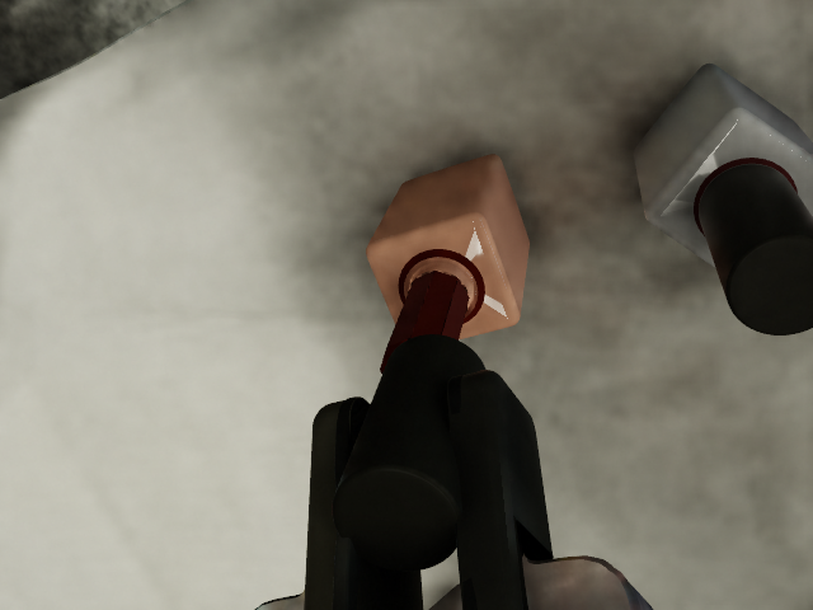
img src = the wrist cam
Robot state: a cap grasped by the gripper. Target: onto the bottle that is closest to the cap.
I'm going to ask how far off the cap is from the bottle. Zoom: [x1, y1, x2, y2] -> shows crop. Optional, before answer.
[300, 200, 660, 560]
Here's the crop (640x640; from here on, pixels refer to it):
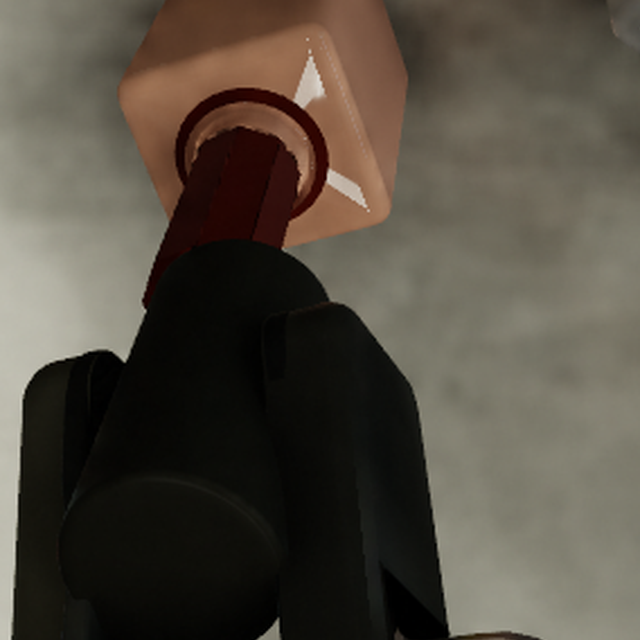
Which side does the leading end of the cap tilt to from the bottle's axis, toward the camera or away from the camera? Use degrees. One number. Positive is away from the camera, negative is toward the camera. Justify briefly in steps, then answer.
Leading end at [242, 319]
30 mm back along its center line: [182, 530]
If it were straight, that would be at [182, 535]
The difference has a component of 4.6 px toward the camera
At about 10.48 px/mm, that's 4.6 / 10.48 = 0.4 mm
Its rear end leans asin(0.4 / 30) = 1° that way, so its leading end points away from the camera
So: 1
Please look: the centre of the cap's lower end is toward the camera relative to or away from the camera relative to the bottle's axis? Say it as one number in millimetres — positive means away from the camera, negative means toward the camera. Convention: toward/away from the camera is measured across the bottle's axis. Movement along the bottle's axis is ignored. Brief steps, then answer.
Leading end at [242, 319], bottle at [204, 301]
Gap along the axis ≈ 10.5 mm
Pushed straight on, it lands at [258, 262]
Its miss has a component of 52.6 px toward the camera
Scale that way ≈ 8.68 px/mm
Offset = 52.6 / 8.68 = 6.1 mm
So: -6.1
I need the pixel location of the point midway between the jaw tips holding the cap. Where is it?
[224, 383]
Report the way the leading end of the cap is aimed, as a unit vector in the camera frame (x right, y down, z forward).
[0.18, -0.44, 0.88]
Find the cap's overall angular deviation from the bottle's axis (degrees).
1 degree
